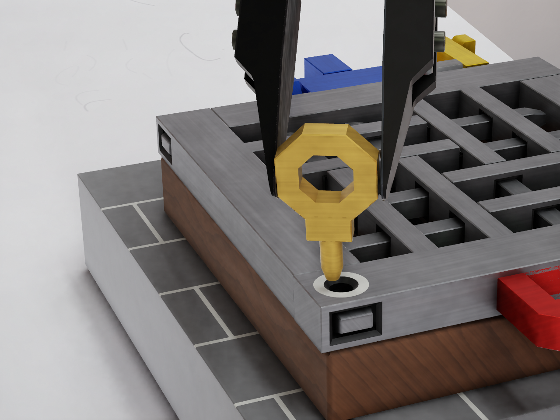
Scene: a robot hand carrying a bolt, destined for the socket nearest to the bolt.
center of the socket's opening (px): [341, 284]
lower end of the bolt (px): [332, 278]
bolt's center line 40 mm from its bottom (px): [326, 147]
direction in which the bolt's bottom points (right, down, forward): [0.06, 0.84, 0.53]
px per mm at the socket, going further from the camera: 1.7
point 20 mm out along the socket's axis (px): [340, 217]
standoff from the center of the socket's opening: 3.3 mm
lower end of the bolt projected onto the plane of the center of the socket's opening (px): [332, 289]
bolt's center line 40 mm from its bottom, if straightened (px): [331, 138]
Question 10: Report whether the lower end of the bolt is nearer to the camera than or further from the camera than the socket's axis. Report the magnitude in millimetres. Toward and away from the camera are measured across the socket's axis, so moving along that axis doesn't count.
nearer, 2.6 mm
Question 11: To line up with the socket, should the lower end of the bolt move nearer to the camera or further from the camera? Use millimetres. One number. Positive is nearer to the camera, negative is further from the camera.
-2.6
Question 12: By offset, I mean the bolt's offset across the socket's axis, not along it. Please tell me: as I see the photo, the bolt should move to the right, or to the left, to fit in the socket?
To the right
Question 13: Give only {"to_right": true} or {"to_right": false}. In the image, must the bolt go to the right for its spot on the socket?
{"to_right": true}
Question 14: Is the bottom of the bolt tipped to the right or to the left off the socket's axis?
right
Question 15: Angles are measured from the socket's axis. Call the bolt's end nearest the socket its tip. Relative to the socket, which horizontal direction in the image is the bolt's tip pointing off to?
Right
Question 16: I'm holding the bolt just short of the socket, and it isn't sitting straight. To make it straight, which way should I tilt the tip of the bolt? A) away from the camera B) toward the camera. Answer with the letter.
B
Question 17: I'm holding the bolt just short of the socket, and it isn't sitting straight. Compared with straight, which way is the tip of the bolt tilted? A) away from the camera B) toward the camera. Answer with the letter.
A
